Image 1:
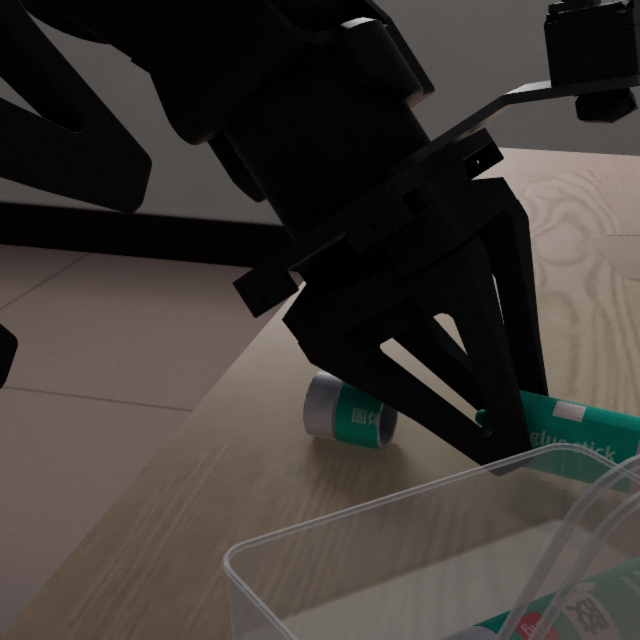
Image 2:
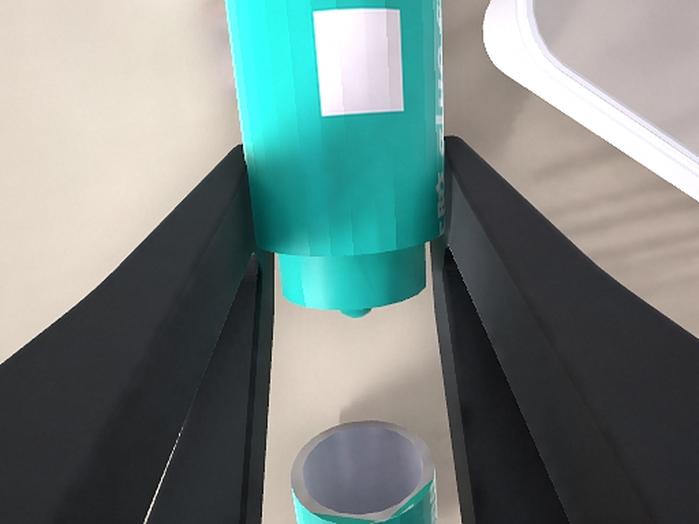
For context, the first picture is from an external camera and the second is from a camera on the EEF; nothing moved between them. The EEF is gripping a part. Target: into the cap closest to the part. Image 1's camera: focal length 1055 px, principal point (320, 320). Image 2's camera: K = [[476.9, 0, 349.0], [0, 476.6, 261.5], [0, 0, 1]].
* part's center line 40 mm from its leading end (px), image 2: (334, 1)
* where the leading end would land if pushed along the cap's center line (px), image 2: (374, 497)
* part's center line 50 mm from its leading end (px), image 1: (622, 450)
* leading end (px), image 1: (475, 416)
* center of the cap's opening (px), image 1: (388, 416)
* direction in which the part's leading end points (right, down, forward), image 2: [0.07, 0.96, 0.27]
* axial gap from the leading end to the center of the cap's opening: 31.8 mm
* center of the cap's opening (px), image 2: (362, 465)
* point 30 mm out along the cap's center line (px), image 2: (345, 308)
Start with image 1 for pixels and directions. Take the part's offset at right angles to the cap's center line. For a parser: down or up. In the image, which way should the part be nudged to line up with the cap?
down
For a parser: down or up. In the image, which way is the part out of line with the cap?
up
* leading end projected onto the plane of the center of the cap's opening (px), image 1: (387, 400)
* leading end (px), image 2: (356, 316)
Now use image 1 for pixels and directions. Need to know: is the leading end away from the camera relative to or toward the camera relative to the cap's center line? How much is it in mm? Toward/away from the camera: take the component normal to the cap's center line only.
toward, 4.9 mm
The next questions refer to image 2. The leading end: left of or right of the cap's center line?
right
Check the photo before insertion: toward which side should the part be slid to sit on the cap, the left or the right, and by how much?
The left, 1.5 mm
